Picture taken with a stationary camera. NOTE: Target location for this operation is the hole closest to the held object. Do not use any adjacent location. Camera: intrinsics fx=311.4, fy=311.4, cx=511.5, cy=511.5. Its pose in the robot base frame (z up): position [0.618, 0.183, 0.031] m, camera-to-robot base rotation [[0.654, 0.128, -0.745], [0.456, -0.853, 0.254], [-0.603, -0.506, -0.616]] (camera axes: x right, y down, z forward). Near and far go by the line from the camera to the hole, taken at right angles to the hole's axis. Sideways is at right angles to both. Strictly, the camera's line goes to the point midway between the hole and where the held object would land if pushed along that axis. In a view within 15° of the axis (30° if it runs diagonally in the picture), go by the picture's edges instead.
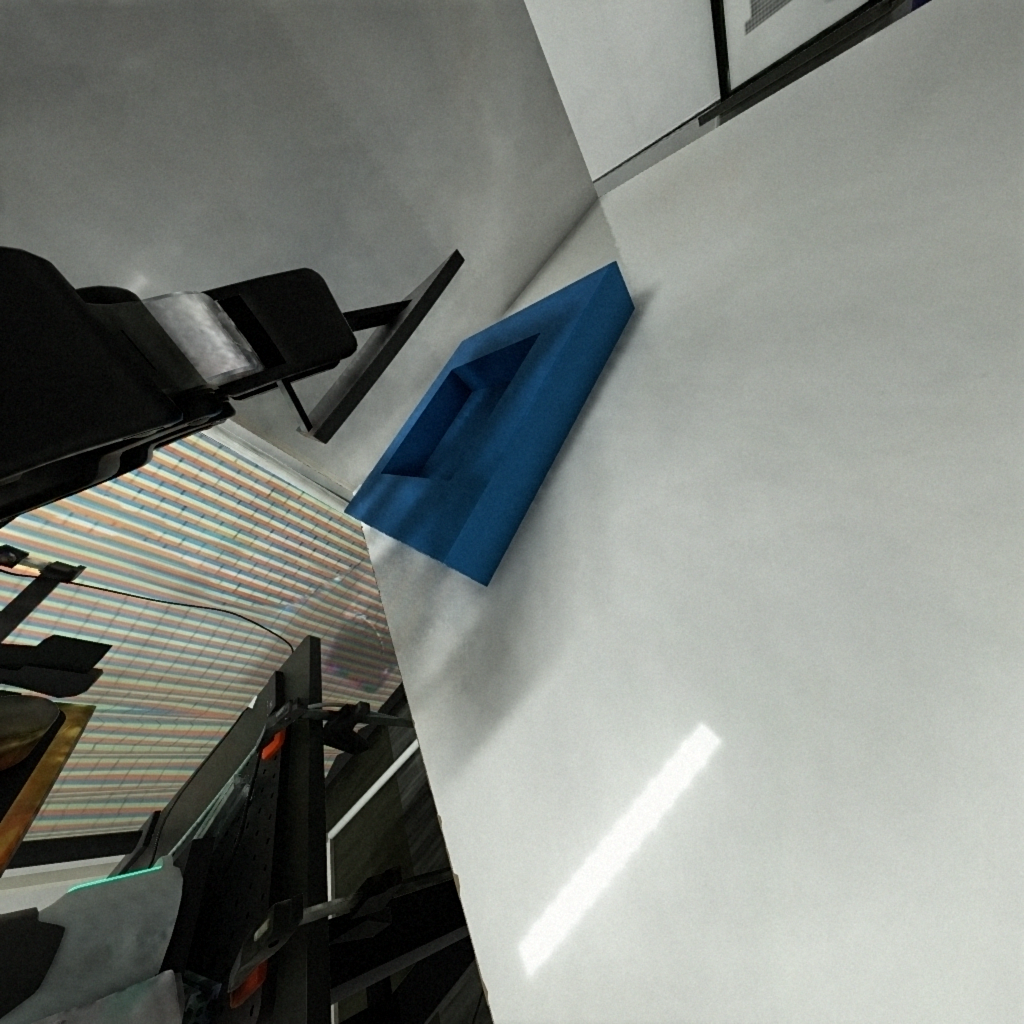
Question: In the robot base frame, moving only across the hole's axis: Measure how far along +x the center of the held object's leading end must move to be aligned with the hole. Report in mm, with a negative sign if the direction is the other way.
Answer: -1.0
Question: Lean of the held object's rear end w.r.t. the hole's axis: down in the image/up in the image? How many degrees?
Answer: 1 degree down
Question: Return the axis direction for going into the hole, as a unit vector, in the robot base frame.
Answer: [0.00, 0.00, -1.00]
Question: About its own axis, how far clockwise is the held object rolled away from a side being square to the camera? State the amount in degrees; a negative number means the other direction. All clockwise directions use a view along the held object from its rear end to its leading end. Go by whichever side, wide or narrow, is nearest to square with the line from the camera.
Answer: -16
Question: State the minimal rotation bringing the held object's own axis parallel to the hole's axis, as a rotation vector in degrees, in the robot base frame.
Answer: [-1, 0, 0]
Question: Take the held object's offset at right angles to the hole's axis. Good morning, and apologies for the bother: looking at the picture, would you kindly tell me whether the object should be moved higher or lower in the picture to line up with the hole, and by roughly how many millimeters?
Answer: Higher, by 8.0 mm
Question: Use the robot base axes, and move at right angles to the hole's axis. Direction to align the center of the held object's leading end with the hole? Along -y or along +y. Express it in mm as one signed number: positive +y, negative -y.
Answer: 9.3
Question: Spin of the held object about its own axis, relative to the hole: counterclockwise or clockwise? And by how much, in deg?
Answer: 6 degrees clockwise
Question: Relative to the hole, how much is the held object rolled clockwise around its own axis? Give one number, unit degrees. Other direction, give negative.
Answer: 6
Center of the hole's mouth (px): (451, 411)
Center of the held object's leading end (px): (373, 365)
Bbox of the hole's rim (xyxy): [380, 332, 541, 480]
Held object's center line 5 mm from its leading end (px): (360, 354)
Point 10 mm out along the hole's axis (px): (433, 394)
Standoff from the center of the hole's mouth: 33.2 mm
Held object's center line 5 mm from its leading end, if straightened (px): (360, 354)
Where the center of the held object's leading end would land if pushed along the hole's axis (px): (441, 427)
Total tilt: 1 degree
